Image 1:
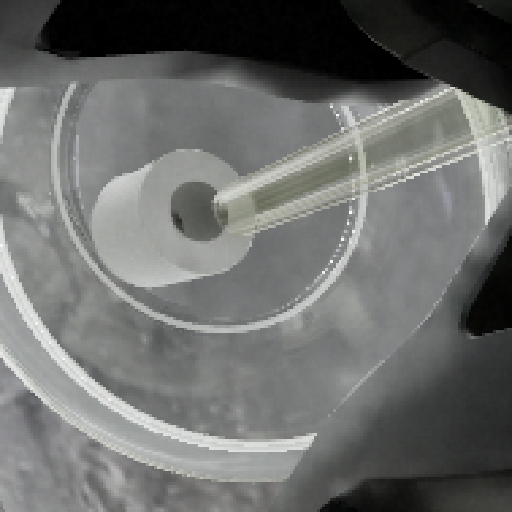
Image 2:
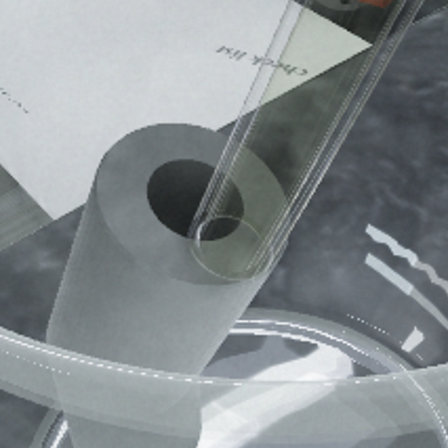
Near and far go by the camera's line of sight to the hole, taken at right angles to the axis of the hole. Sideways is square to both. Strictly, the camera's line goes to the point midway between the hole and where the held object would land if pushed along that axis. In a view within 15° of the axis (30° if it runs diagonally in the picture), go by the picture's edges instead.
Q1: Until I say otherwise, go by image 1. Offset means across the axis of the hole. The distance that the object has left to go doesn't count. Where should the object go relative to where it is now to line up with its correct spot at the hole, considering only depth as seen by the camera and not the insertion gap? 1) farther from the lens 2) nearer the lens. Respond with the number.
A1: 2
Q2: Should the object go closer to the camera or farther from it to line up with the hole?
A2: Closer
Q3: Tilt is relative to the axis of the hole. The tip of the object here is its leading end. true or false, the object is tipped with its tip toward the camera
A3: false
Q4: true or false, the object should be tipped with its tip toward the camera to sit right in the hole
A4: true
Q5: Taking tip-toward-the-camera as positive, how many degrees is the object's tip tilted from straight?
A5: -2 degrees
